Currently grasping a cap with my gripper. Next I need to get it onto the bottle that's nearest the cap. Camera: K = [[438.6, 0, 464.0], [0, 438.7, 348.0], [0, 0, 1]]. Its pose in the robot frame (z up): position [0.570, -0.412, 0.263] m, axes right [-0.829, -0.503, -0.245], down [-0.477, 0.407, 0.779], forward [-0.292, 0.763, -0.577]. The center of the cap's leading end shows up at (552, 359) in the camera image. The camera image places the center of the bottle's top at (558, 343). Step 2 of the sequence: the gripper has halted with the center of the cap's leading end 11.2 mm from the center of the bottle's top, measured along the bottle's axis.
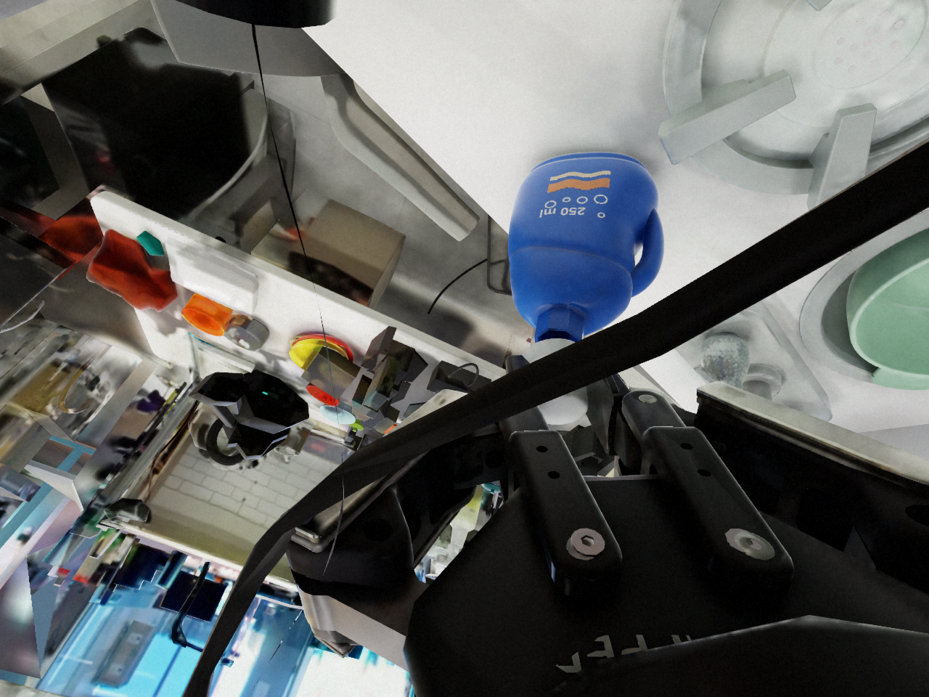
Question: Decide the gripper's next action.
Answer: Tilt the cap's rear end 14.1° left and 3.5° away from the camera, pivoting on its leading end. Move the cap 1.0 mm right and 4.0 mm away from the camera. Then guide it straight on.
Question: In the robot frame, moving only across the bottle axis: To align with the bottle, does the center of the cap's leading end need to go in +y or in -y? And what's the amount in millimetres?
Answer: 2.7 mm +y
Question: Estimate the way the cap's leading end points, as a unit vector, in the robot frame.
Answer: [0.17, 0.19, -0.97]
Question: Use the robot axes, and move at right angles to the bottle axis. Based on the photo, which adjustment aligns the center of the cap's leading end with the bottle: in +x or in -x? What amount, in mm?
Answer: 3.1 mm -x
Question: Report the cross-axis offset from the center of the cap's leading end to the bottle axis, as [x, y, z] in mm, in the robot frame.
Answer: [-3.1, 2.7, 0.0]
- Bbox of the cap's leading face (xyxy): [520, 337, 586, 379]
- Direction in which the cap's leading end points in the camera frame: [0.00, -0.76, 0.65]
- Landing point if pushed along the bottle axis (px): (556, 337)
